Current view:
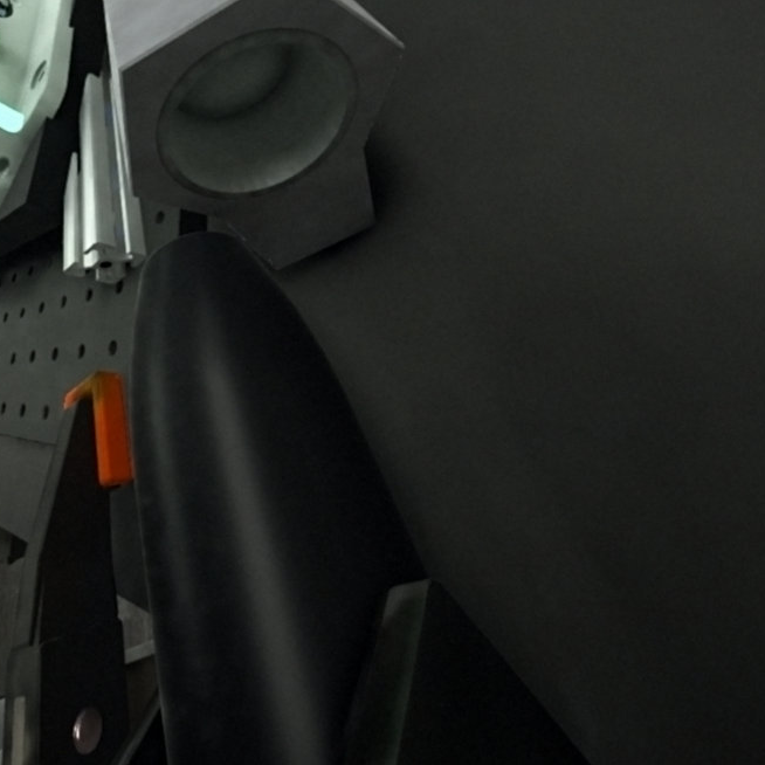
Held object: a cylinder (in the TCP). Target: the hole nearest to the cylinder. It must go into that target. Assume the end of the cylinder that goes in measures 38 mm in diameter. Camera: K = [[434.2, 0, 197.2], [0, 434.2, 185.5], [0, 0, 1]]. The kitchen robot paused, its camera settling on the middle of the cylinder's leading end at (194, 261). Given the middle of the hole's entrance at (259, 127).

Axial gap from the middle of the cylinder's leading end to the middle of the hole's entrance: 11.3 mm
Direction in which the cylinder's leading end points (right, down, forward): [-0.24, -0.71, 0.66]
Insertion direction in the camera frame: [-0.22, -0.70, 0.68]
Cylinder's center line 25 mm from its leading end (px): (224, 367)
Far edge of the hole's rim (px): (271, 185)
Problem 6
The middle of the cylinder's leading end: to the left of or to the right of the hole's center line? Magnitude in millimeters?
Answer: 23.3 mm left
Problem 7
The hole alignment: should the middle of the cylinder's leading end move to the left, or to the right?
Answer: Right
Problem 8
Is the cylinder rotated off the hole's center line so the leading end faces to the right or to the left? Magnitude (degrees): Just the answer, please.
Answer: 1° left
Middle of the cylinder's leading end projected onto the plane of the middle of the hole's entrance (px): (184, 223)
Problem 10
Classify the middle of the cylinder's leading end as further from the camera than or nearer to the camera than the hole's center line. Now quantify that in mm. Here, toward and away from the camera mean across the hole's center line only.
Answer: 21.9 mm further
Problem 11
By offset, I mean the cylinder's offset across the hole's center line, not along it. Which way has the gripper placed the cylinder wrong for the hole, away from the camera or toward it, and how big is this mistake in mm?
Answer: Away from the camera, 21.9 mm.
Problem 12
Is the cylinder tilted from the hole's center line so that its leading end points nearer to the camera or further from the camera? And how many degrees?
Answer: 1° nearer
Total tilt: 1°
